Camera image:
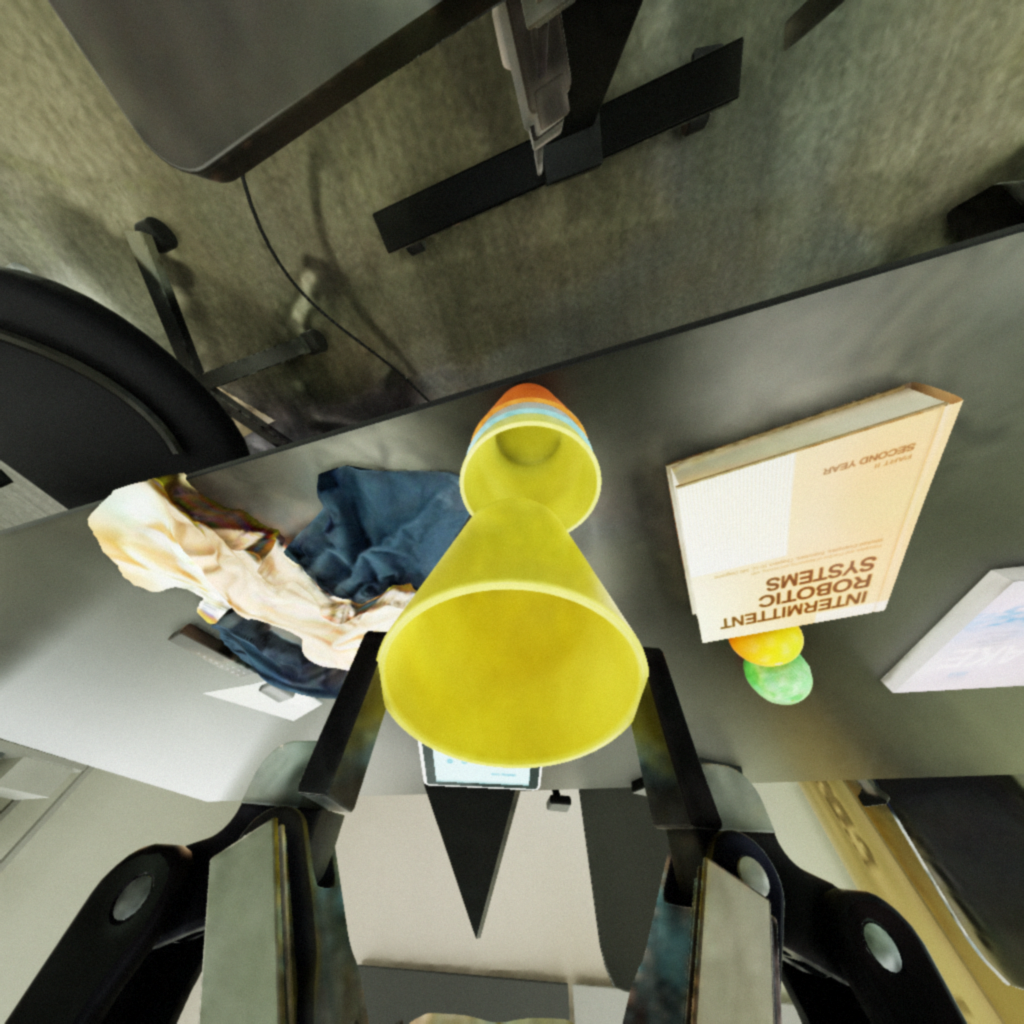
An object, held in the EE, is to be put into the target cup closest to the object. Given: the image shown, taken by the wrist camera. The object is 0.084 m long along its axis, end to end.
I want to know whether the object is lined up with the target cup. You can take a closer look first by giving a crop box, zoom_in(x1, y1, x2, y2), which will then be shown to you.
zoom_in(360, 380, 880, 900)
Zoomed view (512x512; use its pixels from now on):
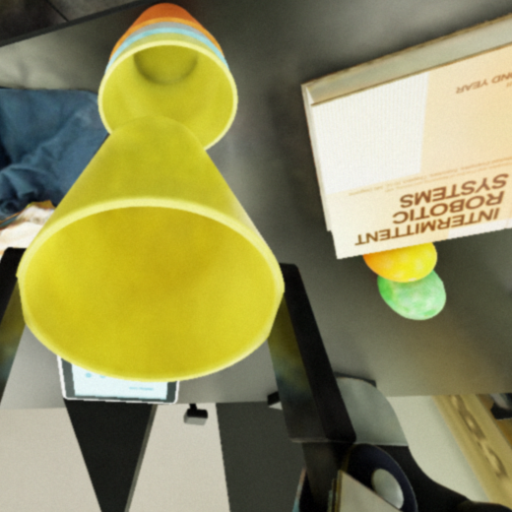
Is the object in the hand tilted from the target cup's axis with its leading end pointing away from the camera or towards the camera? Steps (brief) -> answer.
If it were straight, the object would be seen about 42° from end-on
It's seen about 31° from end-on
Its rear end leans 42 - 31 = 11° towards the camera, so its leading end points away from the camera
=> Away
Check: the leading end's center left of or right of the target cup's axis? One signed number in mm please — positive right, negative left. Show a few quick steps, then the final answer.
Leading end at (152, 161), target cup at (167, 108)
Gap along the axis ≈ 22.9 mm
Pushed straight in, it lands at (153, 136)
Its miss has a component of 13.4 px left
Scale that way ≈ 1.7 px/mm
Offset = 13.4 / 1.7 = 7.9 mm
=> -7.9
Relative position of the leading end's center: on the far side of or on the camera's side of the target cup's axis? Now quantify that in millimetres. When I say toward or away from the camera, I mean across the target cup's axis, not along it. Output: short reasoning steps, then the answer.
Leading end at (152, 161), target cup at (167, 108)
Gap along the axis ≈ 22.9 mm
Pushed straight in, it lands at (153, 136)
Its miss has a component of 28.0 px away from the camera
Scale that way ≈ 1.4 px/mm
Offset = 28.0 / 1.4 = 20.0 mm
=> Far side, 20.0 mm
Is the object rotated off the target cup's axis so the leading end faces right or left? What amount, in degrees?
Left, 1°
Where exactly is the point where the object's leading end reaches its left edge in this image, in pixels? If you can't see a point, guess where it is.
(101, 161)
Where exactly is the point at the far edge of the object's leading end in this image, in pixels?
(152, 202)
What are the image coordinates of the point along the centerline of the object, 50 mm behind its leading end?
(150, 226)
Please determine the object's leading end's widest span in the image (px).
101 px
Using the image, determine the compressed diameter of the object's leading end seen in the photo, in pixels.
88 px
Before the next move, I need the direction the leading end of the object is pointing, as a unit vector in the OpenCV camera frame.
[0.02, -0.41, 0.91]
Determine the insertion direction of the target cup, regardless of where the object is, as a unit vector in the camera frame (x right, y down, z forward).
[0.03, -0.59, 0.81]
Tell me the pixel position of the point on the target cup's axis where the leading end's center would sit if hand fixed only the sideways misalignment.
(167, 132)
